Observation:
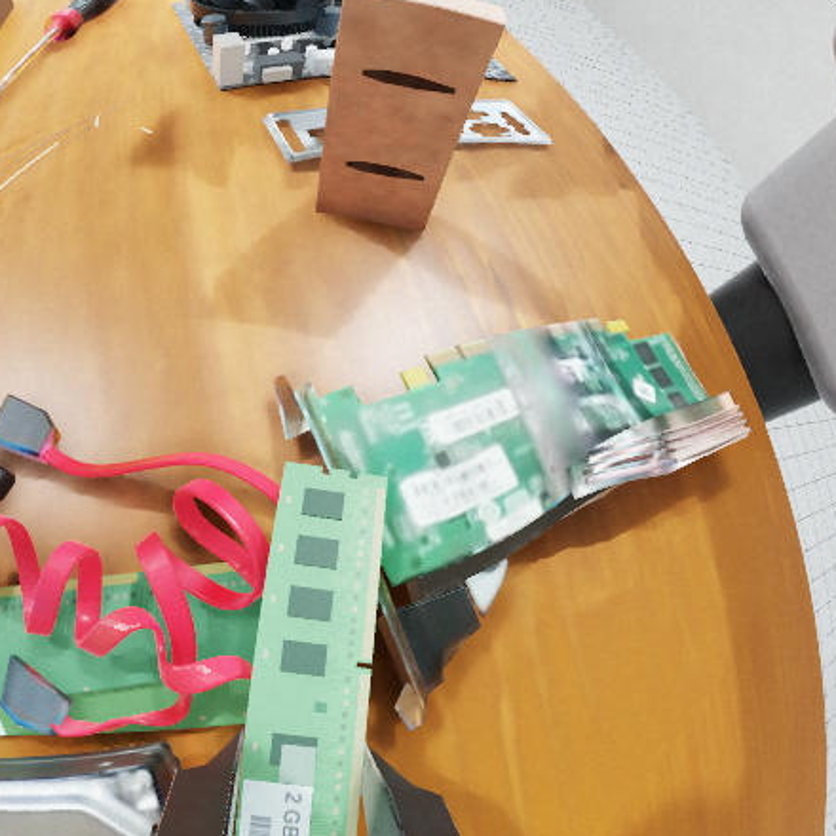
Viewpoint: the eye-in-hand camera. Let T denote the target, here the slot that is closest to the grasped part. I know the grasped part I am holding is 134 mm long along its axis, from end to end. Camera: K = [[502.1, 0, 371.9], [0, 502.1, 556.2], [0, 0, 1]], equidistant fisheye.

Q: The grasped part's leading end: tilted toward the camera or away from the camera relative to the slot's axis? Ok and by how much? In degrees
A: 12 deg away

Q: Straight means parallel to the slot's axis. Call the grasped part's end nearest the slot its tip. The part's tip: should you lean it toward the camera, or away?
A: toward
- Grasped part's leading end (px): (336, 469)
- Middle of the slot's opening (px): (385, 170)
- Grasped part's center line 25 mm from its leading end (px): (325, 549)
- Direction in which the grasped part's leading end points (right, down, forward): [0.10, -0.93, 0.34]
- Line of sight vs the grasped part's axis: 61 deg
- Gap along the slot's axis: 135.6 mm
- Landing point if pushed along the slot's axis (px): (387, 171)
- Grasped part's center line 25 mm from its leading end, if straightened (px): (324, 554)
